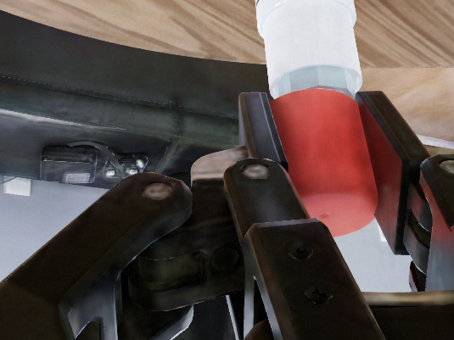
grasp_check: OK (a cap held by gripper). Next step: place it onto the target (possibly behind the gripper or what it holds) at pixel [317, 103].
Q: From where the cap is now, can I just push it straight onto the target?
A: No. Swing the cap's back end 9° to the far side, pivoting on its leading end. Shift the cap 3.0 mm right and 2.7 mm to the near side. Then guide it straight on.
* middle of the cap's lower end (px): [308, 119]
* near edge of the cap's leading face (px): [303, 88]
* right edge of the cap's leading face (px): [361, 112]
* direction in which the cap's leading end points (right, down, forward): [-0.01, -0.74, 0.67]
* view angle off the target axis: 64°
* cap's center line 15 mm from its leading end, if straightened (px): [315, 176]
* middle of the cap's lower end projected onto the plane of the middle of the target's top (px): [306, 109]
